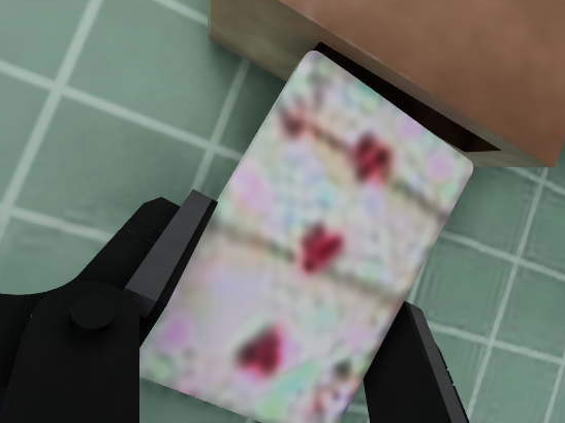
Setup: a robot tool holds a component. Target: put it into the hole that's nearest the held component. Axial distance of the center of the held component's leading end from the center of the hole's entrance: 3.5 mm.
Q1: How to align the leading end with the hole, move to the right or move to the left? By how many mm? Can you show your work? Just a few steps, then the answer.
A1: Leading end at (390, 110), hole at (404, 105)
Gap along the axis ≈ 3.5 mm
Pushed straight in, it lands at (395, 99)
Its miss has a component of 10.7 px to the left
Scale that way ≈ 3.5 px/mm
Offset = 10.7 / 3.5 = 3.1 mm
So: right, 3.1 mm
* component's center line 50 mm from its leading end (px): (303, 265)
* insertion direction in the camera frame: [0.40, -0.91, 0.10]
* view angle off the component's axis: 71°
